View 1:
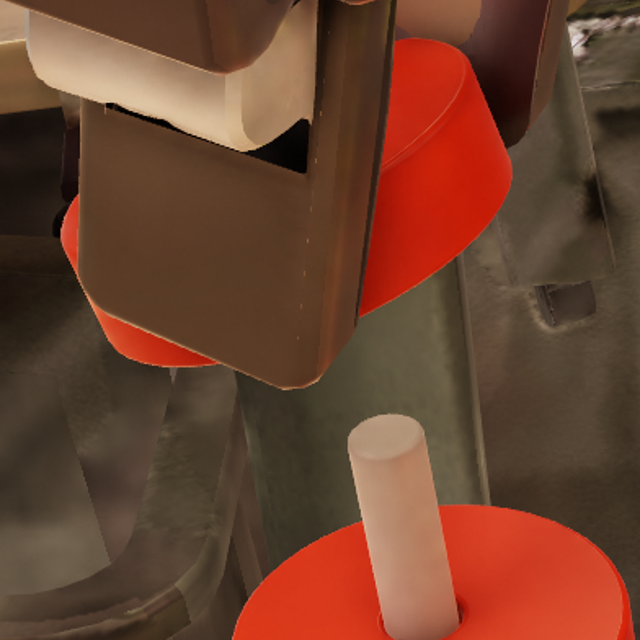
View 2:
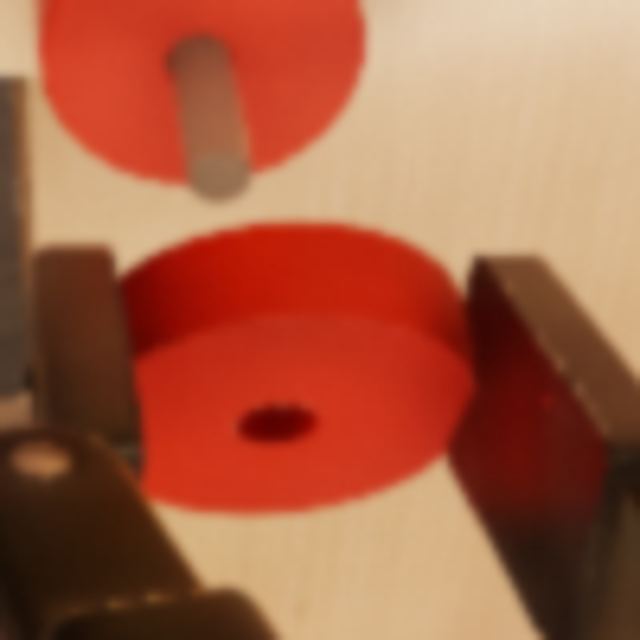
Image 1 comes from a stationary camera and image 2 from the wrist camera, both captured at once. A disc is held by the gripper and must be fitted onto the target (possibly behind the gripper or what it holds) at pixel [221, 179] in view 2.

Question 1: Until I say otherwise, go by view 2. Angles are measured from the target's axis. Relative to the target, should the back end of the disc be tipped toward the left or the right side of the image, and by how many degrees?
Toward the right side, 3 degrees

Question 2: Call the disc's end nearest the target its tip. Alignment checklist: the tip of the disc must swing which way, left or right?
left

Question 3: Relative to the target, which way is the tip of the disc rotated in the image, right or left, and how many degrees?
Right, 3 degrees

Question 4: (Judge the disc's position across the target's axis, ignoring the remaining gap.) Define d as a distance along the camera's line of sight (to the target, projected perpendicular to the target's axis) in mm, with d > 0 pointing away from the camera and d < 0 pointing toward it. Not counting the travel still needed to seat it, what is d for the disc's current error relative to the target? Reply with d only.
2.8

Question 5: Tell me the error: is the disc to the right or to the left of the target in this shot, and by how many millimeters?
To the right, 2.3 millimeters

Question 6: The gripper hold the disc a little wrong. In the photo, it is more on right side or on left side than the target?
Right side

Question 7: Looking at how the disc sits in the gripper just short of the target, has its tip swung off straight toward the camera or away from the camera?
Its tip has swung 13° toward the camera.

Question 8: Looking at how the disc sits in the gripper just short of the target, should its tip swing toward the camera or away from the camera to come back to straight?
Its tip should swing 13° away from the camera.

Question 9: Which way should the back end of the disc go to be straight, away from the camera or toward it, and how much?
Toward the camera, 13 degrees.
